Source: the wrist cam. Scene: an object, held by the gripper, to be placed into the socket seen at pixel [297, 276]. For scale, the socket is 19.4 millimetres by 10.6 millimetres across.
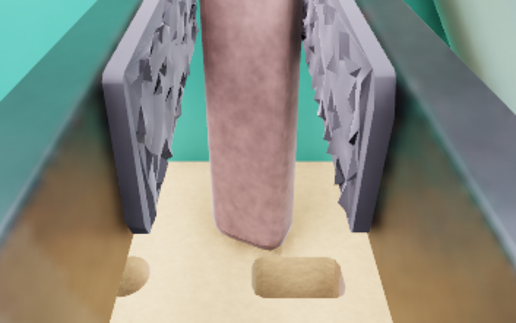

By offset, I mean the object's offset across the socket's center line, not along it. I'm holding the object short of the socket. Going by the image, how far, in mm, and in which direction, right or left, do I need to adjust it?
10 mm, right
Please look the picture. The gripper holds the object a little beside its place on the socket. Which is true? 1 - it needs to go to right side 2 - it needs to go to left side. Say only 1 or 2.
1
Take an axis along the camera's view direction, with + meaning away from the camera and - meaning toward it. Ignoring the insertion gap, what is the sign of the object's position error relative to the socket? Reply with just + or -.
+
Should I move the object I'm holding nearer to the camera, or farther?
I should move it nearer.
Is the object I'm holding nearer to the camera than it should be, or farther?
It's farther than it should be.
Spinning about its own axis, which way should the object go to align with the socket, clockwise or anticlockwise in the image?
It should go anticlockwise.
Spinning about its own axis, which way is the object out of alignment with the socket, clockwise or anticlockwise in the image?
It's out clockwise.
